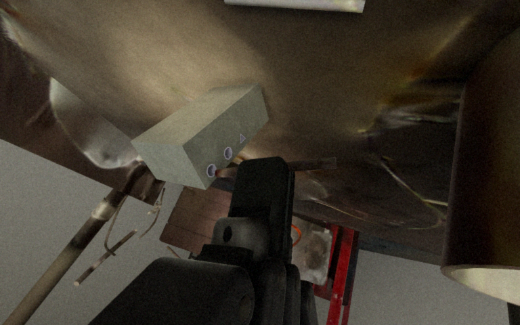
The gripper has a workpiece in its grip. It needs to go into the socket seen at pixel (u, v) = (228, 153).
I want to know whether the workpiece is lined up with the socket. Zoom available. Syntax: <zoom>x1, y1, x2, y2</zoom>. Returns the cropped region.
<zoom>160, 120, 260, 220</zoom>
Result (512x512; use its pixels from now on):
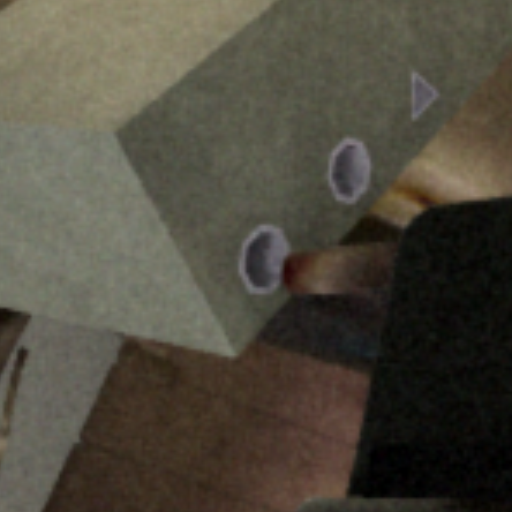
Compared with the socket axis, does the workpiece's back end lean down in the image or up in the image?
Up
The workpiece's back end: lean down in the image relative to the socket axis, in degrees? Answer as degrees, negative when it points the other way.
-10.9
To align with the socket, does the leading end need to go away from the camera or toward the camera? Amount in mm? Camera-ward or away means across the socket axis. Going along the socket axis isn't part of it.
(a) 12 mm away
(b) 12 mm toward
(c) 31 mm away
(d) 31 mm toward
a
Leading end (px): (295, 273)
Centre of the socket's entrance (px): (349, 171)
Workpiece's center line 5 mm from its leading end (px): (338, 269)
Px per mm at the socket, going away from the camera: 6.0
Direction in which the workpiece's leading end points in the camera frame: [-0.89, 0.09, 0.45]
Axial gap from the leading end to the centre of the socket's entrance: 5 mm
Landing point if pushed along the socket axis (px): (257, 267)
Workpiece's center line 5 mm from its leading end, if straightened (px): (335, 279)
